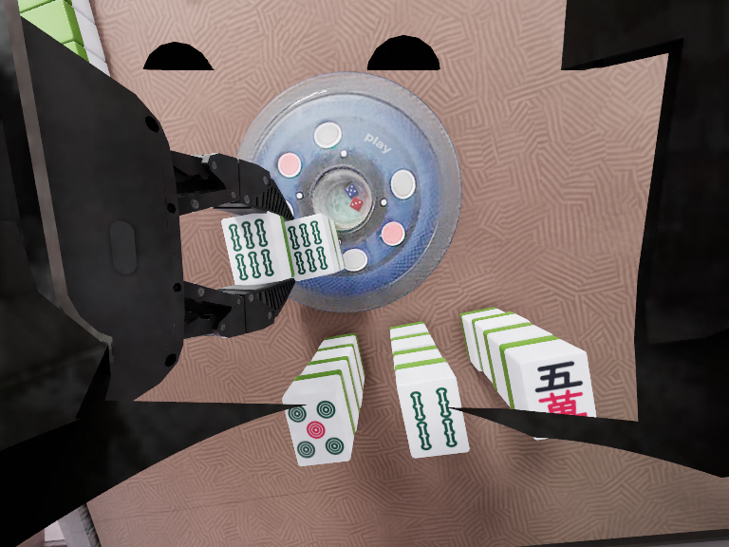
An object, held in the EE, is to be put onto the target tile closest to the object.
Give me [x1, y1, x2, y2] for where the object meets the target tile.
[180, 140, 370, 330]
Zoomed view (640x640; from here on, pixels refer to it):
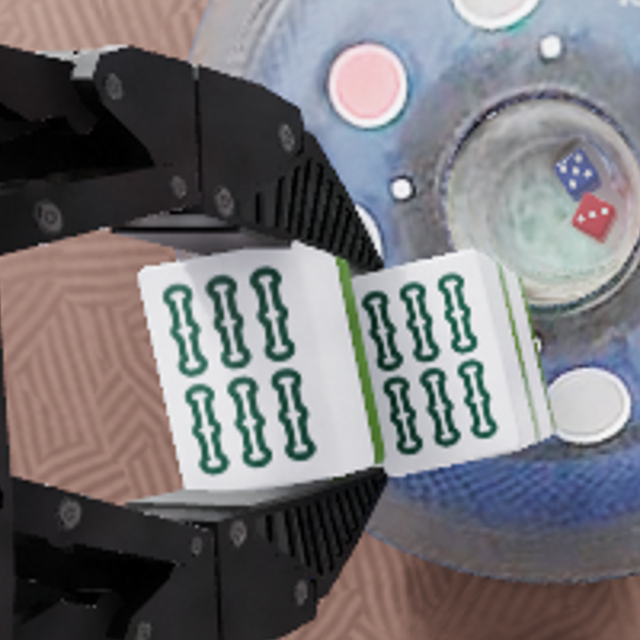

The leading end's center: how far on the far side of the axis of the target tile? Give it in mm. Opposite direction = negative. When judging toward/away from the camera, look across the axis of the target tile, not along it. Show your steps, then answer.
Leading end at x=298, y=373, target tile at x=429, y=365
Gap along the axis ≈ 3.0 mm
Pushed straight on, it lands at x=304, y=373
Its miss has a component of 125.0 px farther from the camera
Scale that way ≈ 3.98 px/mm
Offset = 125.0 / 3.98 = 31.4 mm
Answer: 31.4

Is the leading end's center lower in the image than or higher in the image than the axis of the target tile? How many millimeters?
Lower, 2.6 mm

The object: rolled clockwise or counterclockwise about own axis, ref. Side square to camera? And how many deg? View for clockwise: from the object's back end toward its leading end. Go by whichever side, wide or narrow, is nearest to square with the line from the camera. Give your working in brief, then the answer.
Across its leading end, its midline runs from x=277, y=269 to x=319, y=474
Square to the camera, that would run from x=294, y=268 to x=301, y=475
So it's rolled about 10° counterclockwise
Answer: Counterclockwise, 10 degrees

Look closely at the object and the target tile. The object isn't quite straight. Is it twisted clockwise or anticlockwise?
clockwise

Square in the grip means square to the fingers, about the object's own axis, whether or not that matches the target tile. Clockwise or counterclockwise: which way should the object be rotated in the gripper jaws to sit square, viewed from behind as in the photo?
Clockwise

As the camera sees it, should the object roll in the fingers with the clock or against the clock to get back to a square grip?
with the clock
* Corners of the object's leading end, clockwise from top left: x=206, y=283, x=349, y=256, x=389, y=462, x=249, y=485
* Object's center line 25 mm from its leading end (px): x=239, y=372
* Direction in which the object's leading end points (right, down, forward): [0.06, -0.10, 0.99]
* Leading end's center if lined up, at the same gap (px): x=425, y=364
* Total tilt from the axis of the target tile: 1 degree
